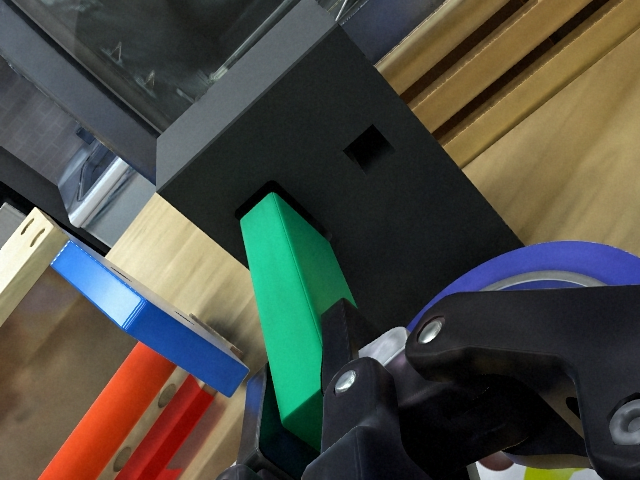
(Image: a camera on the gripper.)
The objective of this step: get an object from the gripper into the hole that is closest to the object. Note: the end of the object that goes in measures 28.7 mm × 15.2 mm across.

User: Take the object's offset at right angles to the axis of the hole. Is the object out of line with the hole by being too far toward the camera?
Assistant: Yes
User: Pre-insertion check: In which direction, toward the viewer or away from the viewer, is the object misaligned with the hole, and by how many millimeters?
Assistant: Toward the viewer, 2 mm
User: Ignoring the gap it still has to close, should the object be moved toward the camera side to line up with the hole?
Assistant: No
